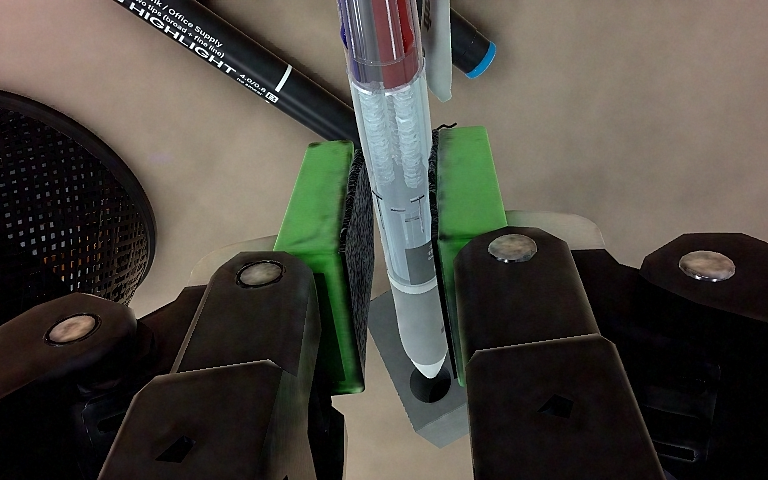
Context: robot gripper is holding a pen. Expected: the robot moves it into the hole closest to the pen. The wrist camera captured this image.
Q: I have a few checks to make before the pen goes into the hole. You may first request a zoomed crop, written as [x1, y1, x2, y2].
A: [350, 270, 530, 450]
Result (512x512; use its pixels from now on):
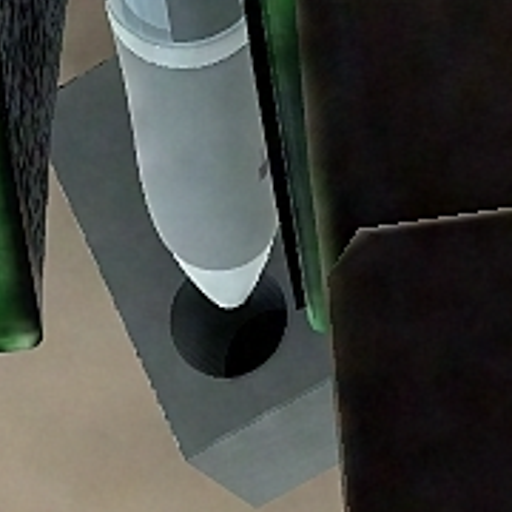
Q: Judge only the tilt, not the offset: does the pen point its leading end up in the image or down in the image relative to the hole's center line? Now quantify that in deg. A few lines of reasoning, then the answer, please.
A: Leading end at (229, 290)
30 mm back along its center line: (206, 134)
If it were straight, that would be at (117, 183)
The difference has a component of 42.7 px up in the image
At about 12.66 px/mm, that's 42.7 / 12.66 = 3.4 mm
Its rear end leans asin(3.4 / 30) = 7° that way, so its leading end points down in the image
So: 7° down
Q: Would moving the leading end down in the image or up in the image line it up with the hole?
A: Up
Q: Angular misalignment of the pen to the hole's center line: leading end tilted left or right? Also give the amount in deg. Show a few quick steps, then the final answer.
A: Leading end at (229, 290)
30 mm back along its center line: (206, 134)
If it were straight, that would be at (117, 183)
The difference has a component of 86.4 px right
At about 12.8 px/mm, that's 86.4 / 12.8 = 6.8 mm
Its rear end leans asin(6.8 / 30) = 13° that way, so its leading end points left
So: 13° left
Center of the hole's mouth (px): (227, 317)
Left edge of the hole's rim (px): (169, 322)
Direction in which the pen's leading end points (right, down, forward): [0.11, 0.54, 0.84]
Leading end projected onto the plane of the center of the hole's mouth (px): (271, 330)
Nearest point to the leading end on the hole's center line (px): (184, 277)
